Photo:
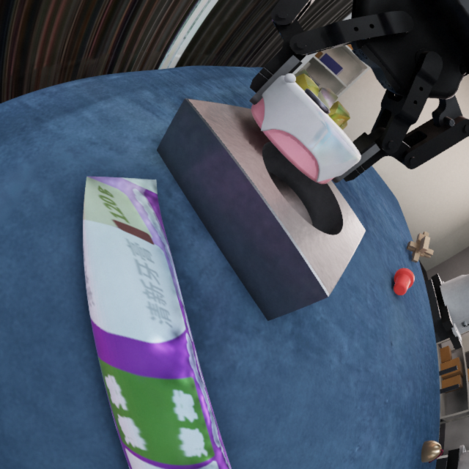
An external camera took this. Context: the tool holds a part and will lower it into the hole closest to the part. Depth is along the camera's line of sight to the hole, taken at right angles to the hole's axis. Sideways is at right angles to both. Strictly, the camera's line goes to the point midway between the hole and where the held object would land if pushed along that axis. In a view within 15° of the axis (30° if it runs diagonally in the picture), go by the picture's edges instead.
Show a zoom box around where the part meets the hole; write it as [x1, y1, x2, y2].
[160, 40, 420, 300]
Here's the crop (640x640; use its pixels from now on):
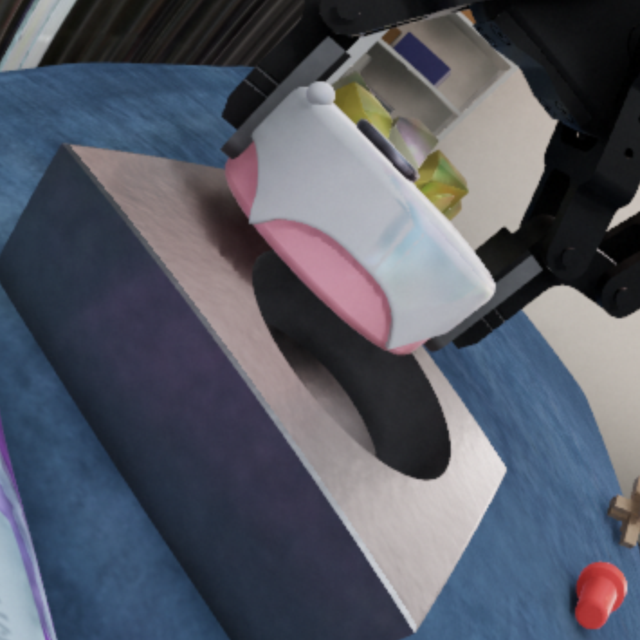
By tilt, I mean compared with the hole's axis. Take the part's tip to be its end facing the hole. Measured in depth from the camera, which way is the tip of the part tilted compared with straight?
Toward the camera
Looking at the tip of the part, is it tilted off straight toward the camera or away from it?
Toward
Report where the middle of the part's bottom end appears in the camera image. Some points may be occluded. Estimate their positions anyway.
(321,254)
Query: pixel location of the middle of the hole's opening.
(362,355)
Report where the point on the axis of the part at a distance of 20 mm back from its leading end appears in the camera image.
(377,203)
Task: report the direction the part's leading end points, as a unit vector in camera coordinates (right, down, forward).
[-0.62, 0.51, 0.60]
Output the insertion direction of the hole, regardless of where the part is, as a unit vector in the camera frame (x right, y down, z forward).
[-0.56, 0.49, 0.67]
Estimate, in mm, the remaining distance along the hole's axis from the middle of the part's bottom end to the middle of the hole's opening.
8 mm
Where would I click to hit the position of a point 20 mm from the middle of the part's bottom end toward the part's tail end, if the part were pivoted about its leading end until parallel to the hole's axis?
(374,201)
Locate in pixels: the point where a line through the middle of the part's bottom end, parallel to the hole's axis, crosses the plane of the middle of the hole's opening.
(301,274)
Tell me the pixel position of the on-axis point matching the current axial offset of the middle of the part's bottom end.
(384,336)
